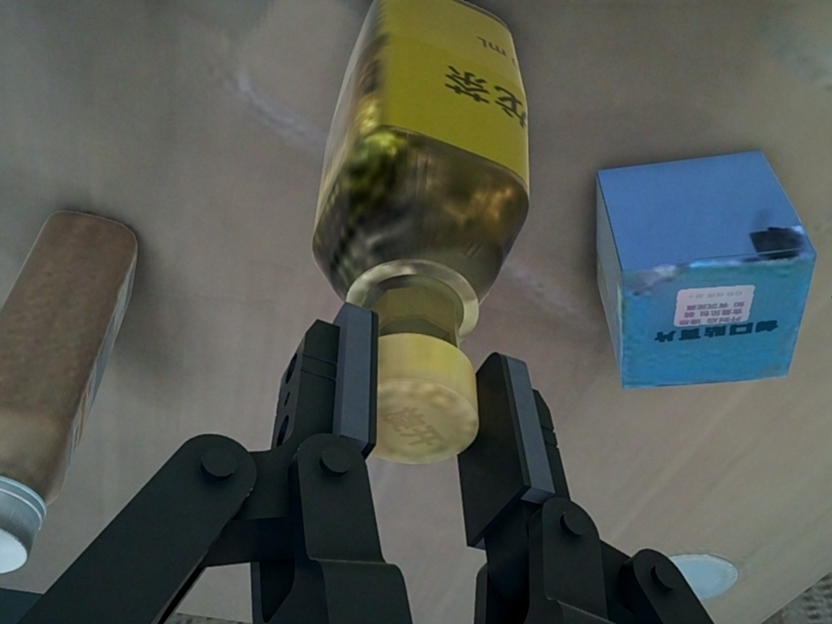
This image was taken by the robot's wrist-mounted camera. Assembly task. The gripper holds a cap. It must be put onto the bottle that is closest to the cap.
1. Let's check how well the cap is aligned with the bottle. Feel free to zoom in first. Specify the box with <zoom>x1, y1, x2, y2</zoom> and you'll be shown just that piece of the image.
<zoom>230, 120, 560, 450</zoom>
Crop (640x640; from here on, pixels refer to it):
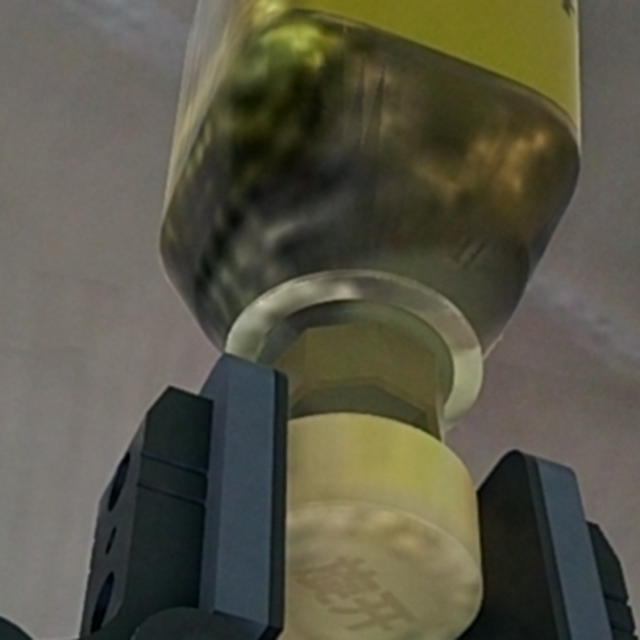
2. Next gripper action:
Move the cap 14.9 mm further from the camera. Then guide it straight on.
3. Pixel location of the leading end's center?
x=346, y=494
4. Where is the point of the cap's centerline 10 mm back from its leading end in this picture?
x=343, y=564
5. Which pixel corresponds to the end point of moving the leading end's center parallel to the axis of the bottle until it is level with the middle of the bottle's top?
x=353, y=359
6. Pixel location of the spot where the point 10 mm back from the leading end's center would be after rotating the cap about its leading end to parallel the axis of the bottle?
x=343, y=562
